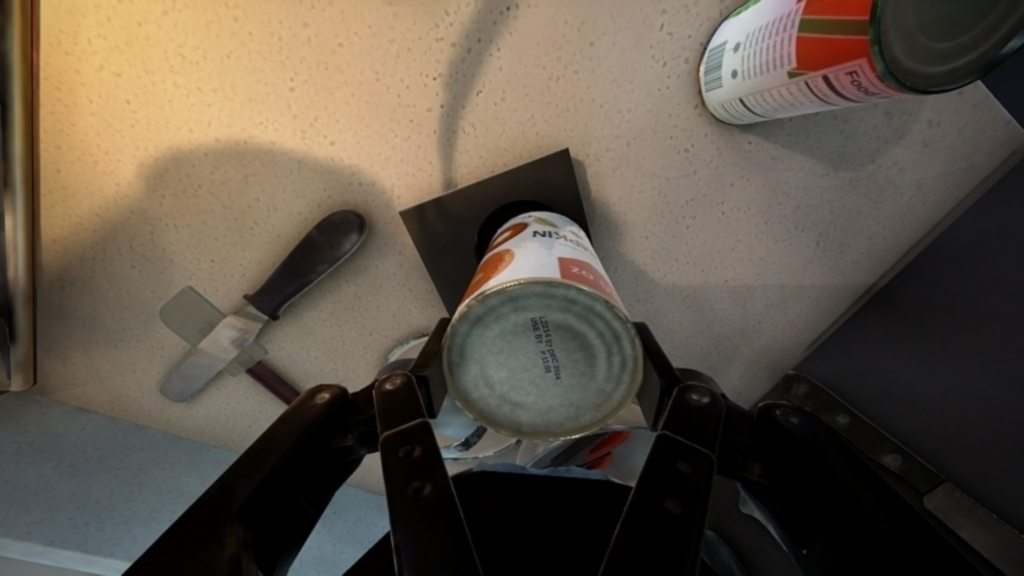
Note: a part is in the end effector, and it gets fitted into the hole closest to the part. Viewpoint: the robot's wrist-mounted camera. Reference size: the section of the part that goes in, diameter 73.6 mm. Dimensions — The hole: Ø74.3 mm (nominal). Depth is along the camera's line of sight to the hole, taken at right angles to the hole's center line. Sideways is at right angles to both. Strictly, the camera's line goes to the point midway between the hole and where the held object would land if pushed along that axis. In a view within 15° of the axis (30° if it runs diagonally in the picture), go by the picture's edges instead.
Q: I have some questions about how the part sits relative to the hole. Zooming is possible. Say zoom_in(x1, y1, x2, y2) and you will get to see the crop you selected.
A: zoom_in(430, 140, 720, 430)
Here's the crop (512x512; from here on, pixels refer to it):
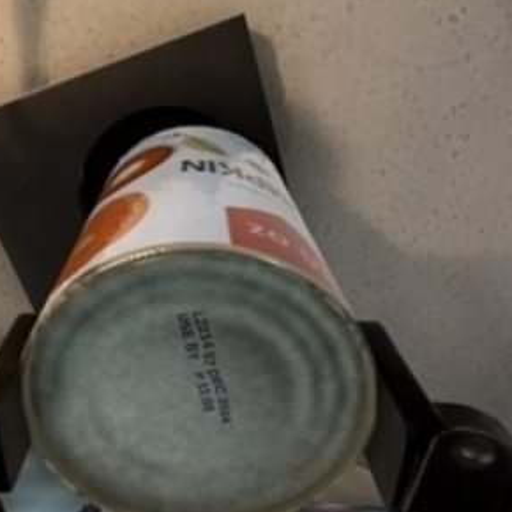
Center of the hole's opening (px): (166, 195)
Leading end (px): (192, 218)
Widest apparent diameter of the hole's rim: 174 px
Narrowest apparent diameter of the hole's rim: 167 px
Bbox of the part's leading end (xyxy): [100, 125, 287, 299]
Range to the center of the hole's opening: 22.9 cm
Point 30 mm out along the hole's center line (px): (172, 216)
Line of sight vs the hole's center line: 16 deg
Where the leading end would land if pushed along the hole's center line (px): (186, 204)
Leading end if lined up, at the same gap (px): (170, 209)
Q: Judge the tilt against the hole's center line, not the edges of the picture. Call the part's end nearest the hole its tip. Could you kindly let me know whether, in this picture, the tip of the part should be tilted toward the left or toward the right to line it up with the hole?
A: The tip should be tilted toward the left.
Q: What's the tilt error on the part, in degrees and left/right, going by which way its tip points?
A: 8° right
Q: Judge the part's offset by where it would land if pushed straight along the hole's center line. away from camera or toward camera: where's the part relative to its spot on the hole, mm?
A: away from camera, 7.0 mm
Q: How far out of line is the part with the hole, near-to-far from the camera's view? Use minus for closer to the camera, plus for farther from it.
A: +7.0 mm
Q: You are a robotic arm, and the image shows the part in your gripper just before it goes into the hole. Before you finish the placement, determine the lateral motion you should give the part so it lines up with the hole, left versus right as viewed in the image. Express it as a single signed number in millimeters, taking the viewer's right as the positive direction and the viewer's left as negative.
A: -6.9 mm
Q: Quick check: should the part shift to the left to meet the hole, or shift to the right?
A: It should shift to the left.
